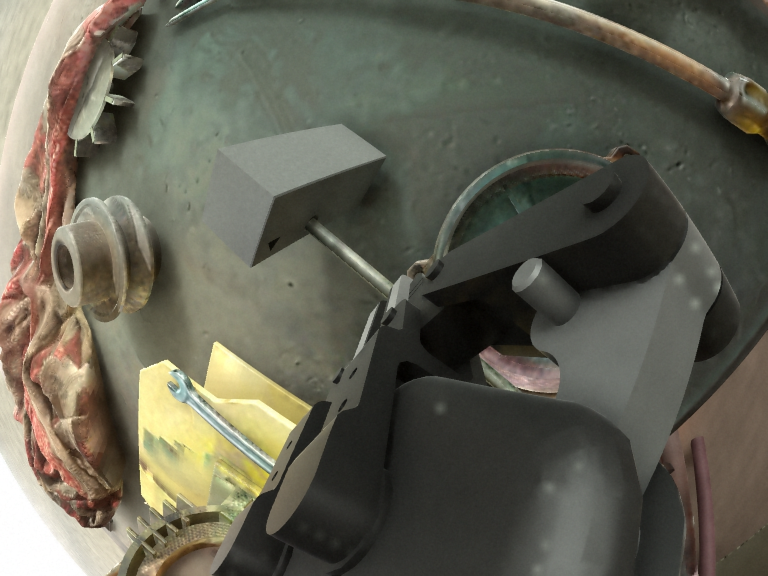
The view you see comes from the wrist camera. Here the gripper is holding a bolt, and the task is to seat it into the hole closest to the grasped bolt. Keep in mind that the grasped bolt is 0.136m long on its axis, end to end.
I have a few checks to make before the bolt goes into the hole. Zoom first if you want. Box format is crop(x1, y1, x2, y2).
crop(270, 180, 380, 290)
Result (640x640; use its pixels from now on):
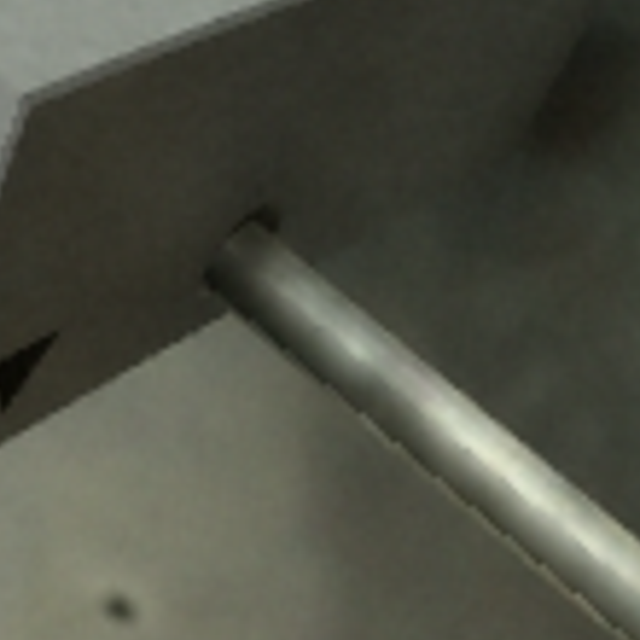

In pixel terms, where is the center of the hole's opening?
x=242, y=248

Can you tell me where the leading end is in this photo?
x=229, y=256

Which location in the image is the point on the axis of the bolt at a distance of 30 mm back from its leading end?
x=566, y=537

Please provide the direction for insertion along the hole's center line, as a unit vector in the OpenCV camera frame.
[-0.76, -0.64, 0.07]

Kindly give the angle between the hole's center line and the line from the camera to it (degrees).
70.6°

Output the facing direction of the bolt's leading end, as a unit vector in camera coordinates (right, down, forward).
[-0.77, -0.64, 0.04]

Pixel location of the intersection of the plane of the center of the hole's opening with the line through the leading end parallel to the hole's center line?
x=215, y=244

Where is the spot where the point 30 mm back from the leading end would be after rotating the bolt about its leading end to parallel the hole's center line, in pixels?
x=564, y=537

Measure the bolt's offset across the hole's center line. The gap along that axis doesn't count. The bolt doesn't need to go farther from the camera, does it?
Yes, it does.
